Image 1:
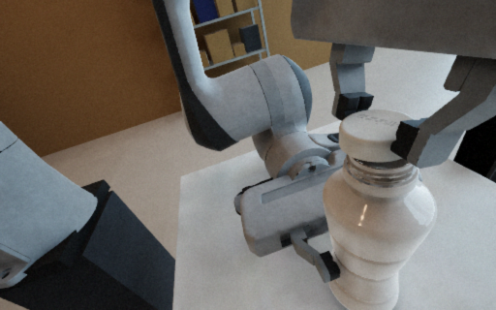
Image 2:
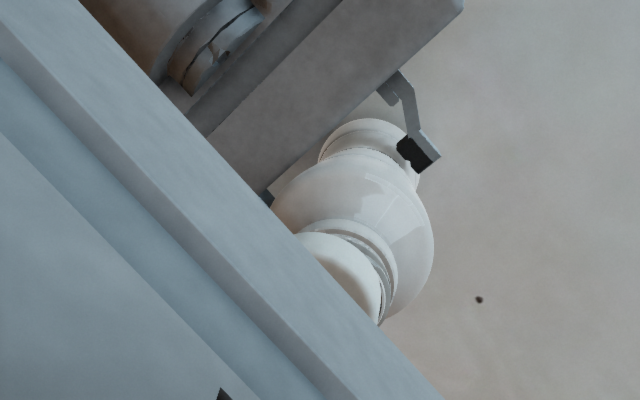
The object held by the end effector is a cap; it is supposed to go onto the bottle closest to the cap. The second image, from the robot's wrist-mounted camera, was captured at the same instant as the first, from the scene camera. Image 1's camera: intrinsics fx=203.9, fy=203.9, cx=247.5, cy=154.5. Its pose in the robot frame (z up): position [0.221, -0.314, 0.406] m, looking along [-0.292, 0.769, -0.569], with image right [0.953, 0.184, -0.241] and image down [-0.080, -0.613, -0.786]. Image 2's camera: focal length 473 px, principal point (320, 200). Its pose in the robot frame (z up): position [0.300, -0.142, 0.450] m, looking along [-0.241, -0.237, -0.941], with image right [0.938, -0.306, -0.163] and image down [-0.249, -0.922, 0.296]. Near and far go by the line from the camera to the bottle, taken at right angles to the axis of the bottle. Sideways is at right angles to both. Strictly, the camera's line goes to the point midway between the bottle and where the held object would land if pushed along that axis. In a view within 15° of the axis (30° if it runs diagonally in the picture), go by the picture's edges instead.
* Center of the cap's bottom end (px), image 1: (373, 142)
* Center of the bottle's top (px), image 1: (380, 151)
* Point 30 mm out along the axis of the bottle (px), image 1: (388, 103)
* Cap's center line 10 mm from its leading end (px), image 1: (375, 127)
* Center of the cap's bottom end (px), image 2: (316, 291)
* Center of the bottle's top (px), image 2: (331, 299)
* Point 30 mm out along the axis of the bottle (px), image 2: (314, 358)
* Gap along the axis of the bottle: 3 mm
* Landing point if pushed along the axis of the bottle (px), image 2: (318, 286)
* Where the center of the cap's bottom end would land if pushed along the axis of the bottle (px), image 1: (373, 146)
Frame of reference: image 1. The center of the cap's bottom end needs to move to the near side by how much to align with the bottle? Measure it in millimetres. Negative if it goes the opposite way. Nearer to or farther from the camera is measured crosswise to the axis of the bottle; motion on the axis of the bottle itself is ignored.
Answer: +4
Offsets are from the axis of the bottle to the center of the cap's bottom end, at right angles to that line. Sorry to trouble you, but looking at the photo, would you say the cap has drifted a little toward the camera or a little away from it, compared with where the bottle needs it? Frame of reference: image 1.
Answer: away
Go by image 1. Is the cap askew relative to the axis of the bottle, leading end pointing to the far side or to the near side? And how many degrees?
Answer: 0°
